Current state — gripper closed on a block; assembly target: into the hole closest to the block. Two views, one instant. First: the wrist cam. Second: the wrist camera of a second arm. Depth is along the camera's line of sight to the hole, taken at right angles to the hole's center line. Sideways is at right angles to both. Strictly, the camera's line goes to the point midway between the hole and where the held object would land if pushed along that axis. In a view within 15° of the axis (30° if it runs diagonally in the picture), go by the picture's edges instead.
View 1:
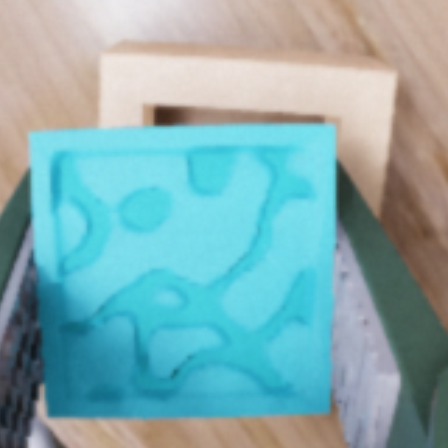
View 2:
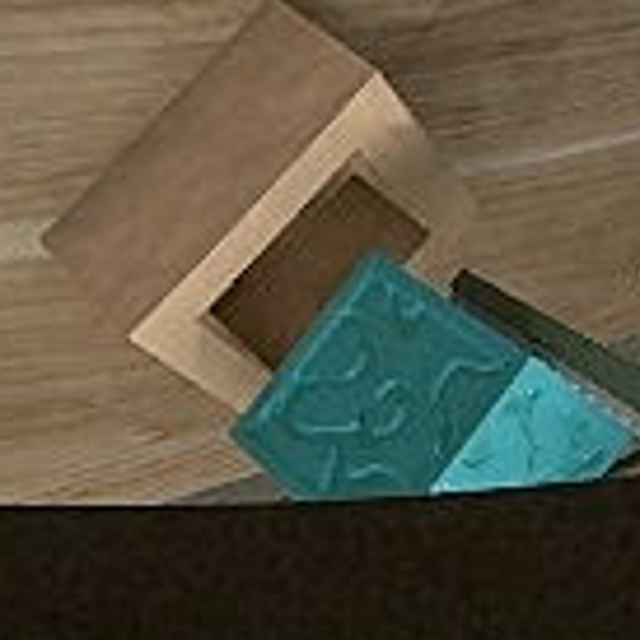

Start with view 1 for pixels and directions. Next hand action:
Swing the block's rear end 3 degrees to the left and 12 degrees away from the viewer, pivoting on its leading end. Turn it 4 degrees clockwise, as seen from its rear end. Move the block 12.2 mm to the right and 1.3 mm away from the viewer. Then push it straight in.
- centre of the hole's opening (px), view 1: (236, 204)
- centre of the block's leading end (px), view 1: (185, 232)
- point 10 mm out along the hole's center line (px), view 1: (236, 216)
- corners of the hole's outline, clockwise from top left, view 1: (142, 103), (341, 116), (320, 297), (138, 284)
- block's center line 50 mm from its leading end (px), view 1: (185, 279)
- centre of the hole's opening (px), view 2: (322, 275)
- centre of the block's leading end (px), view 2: (362, 382)
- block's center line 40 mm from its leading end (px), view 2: (479, 472)
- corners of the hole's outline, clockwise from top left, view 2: (358, 145), (433, 233), (289, 388), (195, 320)
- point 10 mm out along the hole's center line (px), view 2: (349, 299)
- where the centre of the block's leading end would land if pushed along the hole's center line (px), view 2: (284, 310)
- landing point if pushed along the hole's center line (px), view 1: (191, 195)
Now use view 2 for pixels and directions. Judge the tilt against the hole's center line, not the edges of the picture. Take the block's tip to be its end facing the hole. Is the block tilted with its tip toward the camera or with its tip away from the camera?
It's tilted 12° with its tip away from the camera.
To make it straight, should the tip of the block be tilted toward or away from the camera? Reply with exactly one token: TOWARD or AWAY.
TOWARD
